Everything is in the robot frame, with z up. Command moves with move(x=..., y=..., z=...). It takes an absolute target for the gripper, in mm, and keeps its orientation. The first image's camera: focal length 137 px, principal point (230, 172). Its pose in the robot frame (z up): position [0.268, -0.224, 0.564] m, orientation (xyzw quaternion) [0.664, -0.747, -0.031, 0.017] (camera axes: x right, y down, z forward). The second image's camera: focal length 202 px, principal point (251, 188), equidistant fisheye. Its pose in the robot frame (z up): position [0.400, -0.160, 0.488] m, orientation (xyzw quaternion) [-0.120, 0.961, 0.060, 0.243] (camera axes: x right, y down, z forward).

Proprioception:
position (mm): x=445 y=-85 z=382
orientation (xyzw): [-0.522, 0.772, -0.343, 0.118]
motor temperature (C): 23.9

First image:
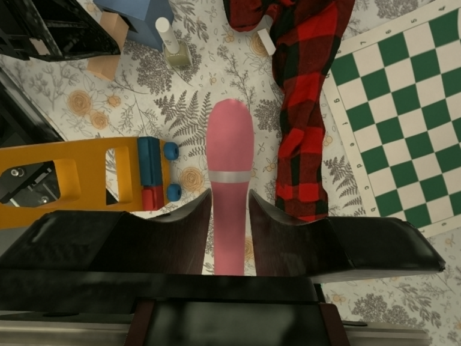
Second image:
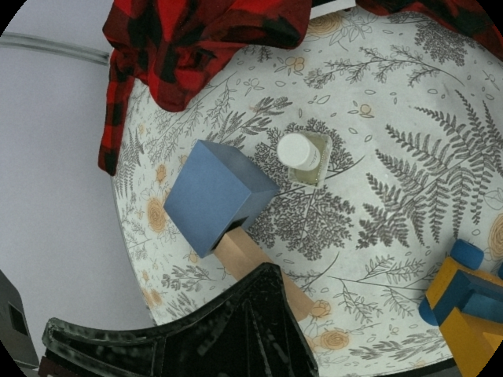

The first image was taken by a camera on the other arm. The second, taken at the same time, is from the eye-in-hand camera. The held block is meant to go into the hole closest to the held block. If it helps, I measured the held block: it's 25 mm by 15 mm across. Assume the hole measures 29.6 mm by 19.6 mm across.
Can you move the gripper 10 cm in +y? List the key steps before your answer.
Now at x=445 y=-85 z=382
Move by x=0 y=100 z=0
x: 445 + 0 = 445
y: -85 + 100 = 15
z: 382 + 0 = 382
=> move(x=445, y=15, z=382)
